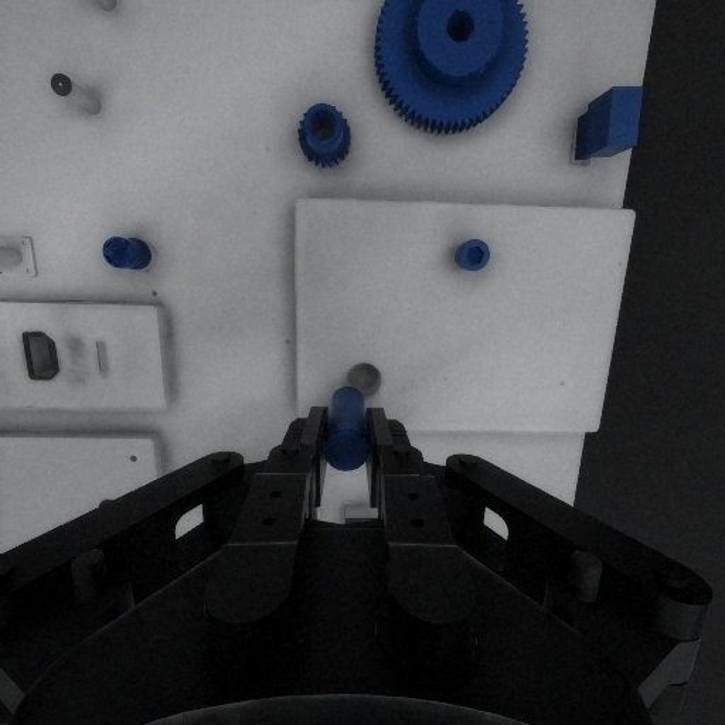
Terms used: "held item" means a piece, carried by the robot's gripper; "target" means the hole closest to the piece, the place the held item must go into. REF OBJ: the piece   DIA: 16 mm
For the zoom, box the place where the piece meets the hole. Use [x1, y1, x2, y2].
[260, 350, 410, 500]
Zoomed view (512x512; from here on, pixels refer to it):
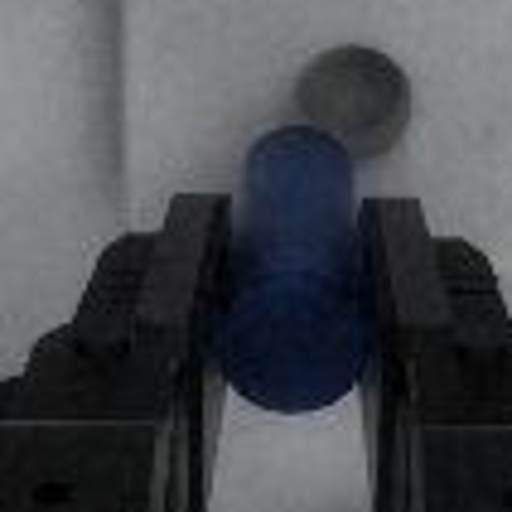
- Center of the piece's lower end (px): [297, 179]
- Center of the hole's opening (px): [351, 104]
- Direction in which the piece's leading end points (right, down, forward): [-0.03, -0.24, 0.97]
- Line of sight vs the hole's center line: 16 degrees
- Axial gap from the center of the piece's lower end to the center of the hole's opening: 3.1 mm
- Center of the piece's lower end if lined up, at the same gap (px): [352, 110]
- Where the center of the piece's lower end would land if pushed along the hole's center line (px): [297, 172]
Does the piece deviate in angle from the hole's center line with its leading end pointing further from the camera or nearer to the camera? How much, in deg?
Nearer, 1 degree
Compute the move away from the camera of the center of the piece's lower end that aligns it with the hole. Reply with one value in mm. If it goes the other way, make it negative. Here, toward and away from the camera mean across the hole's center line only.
-9.2
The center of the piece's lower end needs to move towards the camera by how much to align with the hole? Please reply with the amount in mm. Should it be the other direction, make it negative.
9.2
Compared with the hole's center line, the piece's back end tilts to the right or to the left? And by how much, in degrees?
Left, 1 degree
